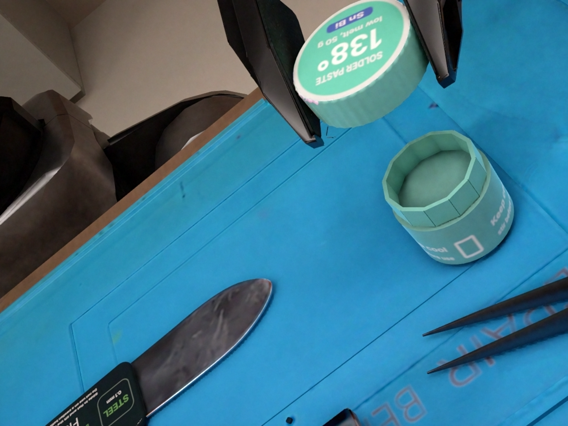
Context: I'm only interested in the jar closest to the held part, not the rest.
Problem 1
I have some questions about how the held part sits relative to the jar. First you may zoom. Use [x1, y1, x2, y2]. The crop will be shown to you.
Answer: [220, 0, 520, 300]
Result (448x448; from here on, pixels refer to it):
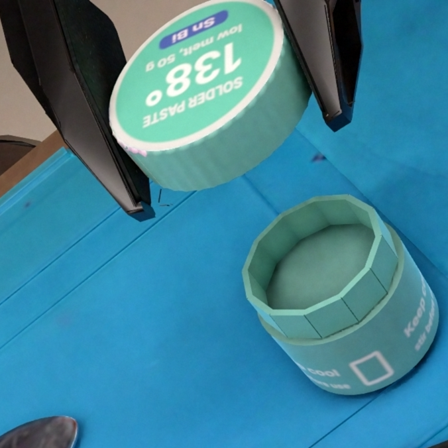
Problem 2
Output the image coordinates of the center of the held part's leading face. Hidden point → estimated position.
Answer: (224, 112)
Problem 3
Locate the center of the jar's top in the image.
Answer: (309, 253)
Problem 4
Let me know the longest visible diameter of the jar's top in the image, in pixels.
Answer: 156
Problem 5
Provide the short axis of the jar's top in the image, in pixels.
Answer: 103
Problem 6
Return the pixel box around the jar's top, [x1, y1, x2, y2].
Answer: [241, 195, 381, 315]
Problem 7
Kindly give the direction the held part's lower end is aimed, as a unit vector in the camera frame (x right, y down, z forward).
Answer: [0.54, 0.53, 0.65]
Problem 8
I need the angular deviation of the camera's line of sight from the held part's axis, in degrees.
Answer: 53
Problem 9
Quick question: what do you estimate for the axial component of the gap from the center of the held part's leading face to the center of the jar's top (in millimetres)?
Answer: 42
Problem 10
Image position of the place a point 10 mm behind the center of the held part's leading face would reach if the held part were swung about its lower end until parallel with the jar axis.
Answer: (198, 77)
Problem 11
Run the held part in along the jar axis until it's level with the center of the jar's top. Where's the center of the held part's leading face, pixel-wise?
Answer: (319, 244)
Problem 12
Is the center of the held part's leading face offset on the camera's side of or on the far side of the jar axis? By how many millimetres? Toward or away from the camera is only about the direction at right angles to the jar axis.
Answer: 1 mm to the far side
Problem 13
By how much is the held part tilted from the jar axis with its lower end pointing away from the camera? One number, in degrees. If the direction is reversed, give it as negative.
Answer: 2
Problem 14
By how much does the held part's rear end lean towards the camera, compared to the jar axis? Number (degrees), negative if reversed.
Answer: 2
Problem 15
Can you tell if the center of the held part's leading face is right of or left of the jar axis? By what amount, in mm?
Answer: 3 mm right
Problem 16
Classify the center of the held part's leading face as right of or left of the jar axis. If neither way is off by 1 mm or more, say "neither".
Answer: right
